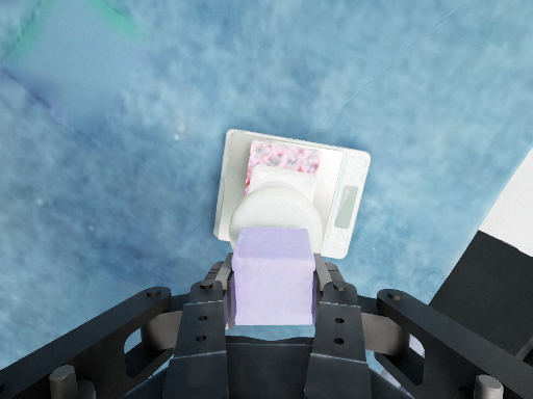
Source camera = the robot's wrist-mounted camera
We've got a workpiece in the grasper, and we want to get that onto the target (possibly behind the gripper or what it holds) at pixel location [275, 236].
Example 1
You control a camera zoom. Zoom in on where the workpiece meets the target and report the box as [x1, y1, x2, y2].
[190, 180, 360, 350]
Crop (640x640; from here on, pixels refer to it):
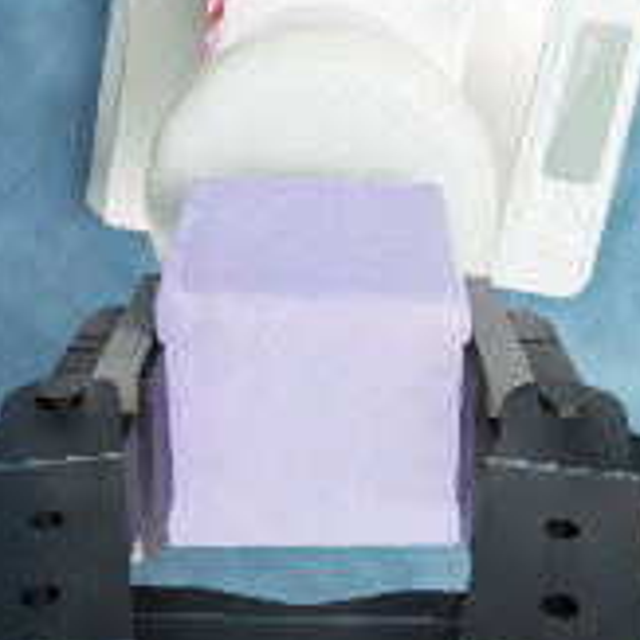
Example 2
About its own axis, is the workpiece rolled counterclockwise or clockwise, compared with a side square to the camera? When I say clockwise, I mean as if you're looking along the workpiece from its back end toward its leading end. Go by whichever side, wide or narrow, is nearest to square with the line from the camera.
Counterclockwise
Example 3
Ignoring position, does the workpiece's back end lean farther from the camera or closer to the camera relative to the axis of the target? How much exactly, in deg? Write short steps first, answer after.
If it were straight, the workpiece would be seen about 24° from end-on
It's seen about 31° from end-on
Its back end leans 31 - 24 = 7° farther from the camera, so its leading end points closer to the camera
So: Farther, 7°
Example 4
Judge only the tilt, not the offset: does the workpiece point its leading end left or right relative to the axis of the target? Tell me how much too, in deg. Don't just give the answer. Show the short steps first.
Leading end at [317, 281]
30 mm back along its center line: [314, 405]
If it were straight, that would be at [314, 382]
The difference has a component of 0.9 px right
At about 8.01 px/mm, that's 0.9 / 8.01 = 0.1 mm
Its back end leans asin(0.1 / 30) = 0° that way
So: 0°
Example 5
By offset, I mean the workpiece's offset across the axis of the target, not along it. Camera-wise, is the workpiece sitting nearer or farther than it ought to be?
farther
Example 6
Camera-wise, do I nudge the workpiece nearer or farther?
nearer
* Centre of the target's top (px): [319, 212]
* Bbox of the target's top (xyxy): [159, 56, 481, 358]
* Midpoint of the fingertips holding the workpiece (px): [316, 356]
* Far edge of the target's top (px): [315, 359]
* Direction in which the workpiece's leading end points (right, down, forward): [0.04, -0.34, 0.94]
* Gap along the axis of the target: 3.1 mm
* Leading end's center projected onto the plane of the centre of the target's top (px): [317, 273]
